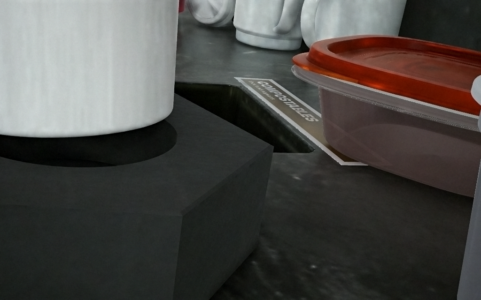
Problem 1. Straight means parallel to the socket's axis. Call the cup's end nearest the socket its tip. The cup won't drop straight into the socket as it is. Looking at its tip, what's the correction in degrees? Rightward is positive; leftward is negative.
-5.9°

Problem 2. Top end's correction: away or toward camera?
toward
